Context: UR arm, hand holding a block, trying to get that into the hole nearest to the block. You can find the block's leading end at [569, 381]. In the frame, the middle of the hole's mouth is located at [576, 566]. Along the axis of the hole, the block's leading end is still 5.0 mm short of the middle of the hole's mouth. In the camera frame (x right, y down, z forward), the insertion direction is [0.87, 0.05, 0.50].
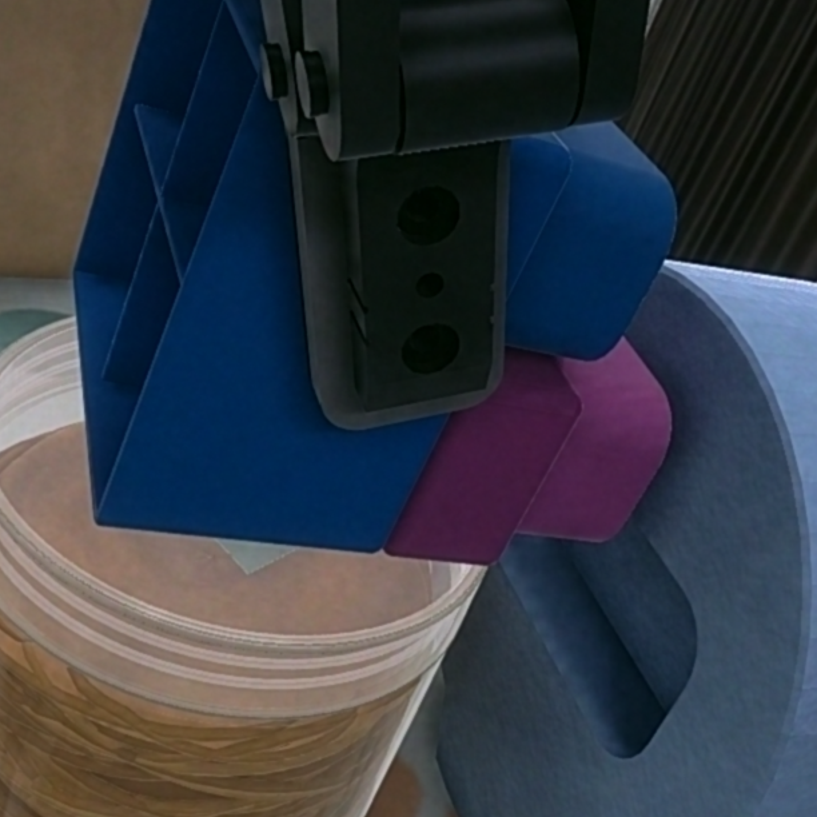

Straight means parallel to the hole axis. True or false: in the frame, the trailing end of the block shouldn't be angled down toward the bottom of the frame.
False
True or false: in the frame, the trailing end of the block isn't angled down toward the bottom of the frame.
True
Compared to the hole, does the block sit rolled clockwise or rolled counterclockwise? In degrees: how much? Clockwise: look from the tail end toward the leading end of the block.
1° counterclockwise
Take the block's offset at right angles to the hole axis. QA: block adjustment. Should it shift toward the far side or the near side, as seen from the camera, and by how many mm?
Far side, 3 mm
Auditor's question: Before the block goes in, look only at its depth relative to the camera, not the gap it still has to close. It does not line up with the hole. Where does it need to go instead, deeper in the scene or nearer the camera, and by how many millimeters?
Deeper in the scene, 3 mm
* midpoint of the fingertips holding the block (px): [338, 246]
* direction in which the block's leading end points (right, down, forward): [0.86, 0.15, 0.49]
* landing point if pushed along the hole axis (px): [593, 383]
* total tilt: 6°
